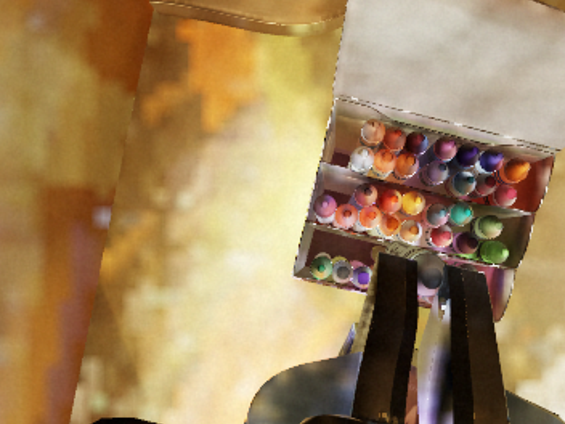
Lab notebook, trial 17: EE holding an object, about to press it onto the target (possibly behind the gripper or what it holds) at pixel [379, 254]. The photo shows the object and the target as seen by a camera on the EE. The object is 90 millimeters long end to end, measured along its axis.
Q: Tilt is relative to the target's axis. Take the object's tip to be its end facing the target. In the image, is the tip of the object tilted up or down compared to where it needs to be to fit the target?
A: up

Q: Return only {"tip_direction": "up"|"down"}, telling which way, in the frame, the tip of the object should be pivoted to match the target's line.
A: {"tip_direction": "down"}

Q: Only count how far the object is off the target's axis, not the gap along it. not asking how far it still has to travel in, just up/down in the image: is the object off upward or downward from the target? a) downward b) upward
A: b

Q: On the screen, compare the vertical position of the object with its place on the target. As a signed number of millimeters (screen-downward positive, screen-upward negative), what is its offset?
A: -2.0 mm

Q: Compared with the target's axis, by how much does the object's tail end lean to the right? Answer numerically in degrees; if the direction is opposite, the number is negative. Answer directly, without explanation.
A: -2

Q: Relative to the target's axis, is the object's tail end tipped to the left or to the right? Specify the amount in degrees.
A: left, 2°
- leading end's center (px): (397, 253)
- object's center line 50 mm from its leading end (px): (411, 263)
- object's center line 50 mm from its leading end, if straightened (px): (420, 257)
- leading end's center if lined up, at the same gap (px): (406, 260)
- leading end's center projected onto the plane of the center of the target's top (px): (373, 249)
